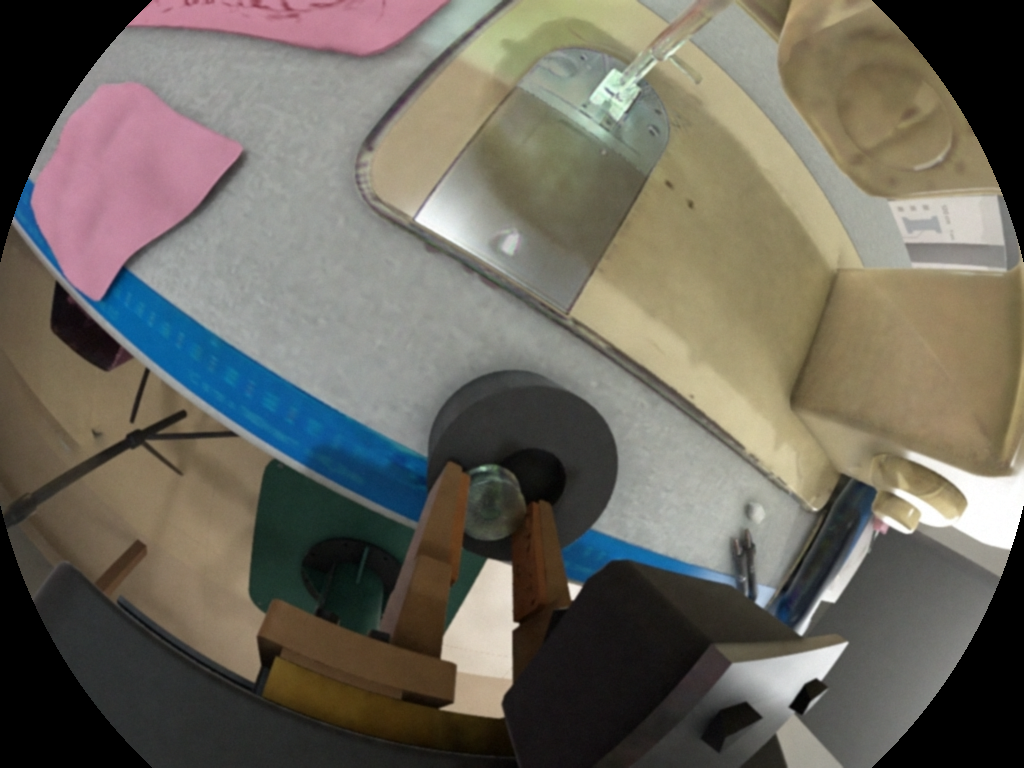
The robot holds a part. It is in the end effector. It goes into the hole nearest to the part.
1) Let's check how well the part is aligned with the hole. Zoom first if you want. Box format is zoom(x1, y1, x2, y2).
zoom(360, 380, 620, 640)
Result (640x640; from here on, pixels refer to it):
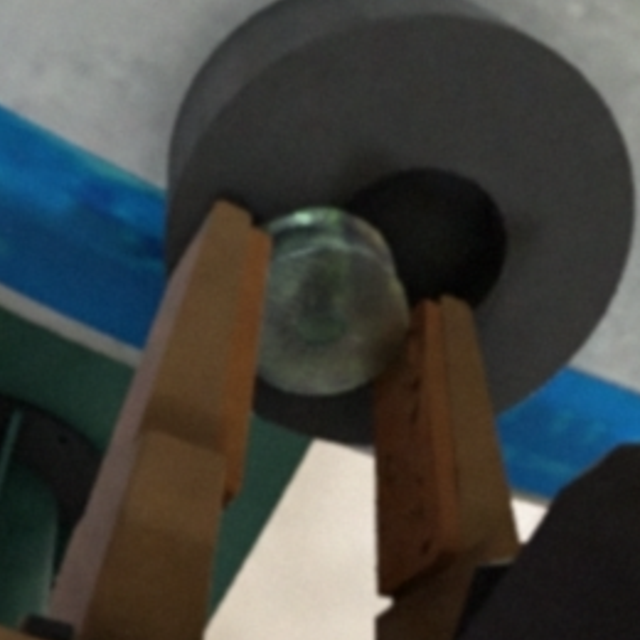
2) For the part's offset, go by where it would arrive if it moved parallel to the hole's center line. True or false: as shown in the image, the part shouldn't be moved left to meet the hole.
True
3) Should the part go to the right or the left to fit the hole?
It should go to the right.
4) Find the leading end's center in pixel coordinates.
(312, 279)
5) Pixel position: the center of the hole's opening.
(415, 257)
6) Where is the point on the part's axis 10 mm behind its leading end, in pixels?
(320, 321)
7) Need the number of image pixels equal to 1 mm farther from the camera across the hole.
6.6
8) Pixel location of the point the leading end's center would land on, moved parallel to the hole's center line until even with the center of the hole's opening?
(311, 274)
